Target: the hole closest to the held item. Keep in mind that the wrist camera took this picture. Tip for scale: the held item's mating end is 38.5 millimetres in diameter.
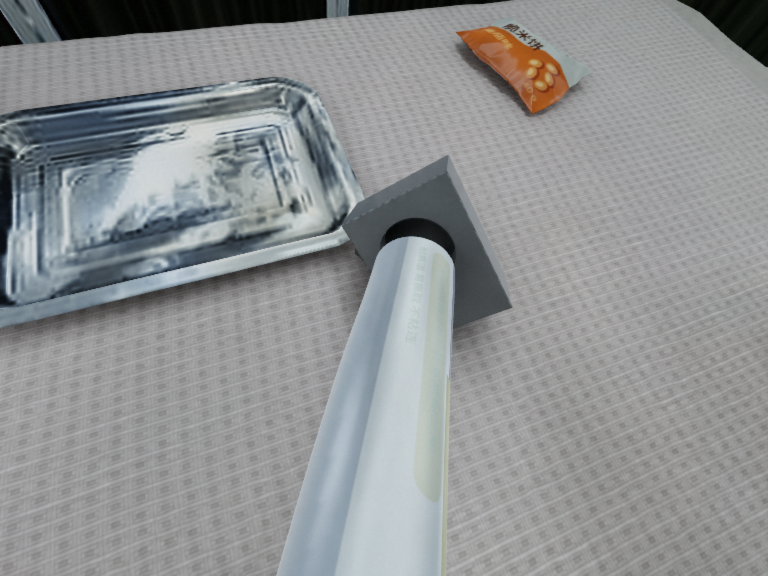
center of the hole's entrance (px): (417, 254)
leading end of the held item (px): (414, 269)
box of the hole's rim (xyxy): [379, 217, 455, 287]
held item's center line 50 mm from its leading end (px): (402, 343)
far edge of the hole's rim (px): (409, 287)
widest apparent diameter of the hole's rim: 77 px
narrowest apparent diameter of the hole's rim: 69 px
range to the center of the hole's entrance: 20.3 cm
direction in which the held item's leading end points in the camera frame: [0.15, -0.59, 0.79]
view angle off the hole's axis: 25.0°
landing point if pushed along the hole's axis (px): (417, 254)
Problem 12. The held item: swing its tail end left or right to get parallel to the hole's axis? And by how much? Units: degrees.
left, 1.8°
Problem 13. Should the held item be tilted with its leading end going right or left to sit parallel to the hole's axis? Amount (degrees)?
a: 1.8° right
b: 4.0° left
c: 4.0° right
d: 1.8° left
a
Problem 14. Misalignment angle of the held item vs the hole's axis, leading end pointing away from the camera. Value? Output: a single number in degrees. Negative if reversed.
-6.8
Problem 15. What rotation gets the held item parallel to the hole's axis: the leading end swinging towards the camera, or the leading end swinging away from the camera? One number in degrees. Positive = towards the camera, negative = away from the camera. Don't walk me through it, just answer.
-6.8
